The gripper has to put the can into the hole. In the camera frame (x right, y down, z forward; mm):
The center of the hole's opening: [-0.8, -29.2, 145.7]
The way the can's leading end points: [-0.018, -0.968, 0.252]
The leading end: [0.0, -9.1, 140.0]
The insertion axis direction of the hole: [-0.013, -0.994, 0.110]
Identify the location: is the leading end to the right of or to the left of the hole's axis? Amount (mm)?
right, 0.5 mm
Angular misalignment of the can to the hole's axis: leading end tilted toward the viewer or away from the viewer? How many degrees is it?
away, 8°
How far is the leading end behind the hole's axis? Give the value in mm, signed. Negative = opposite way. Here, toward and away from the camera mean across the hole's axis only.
-3.4
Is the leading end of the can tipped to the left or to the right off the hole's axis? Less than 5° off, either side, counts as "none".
none
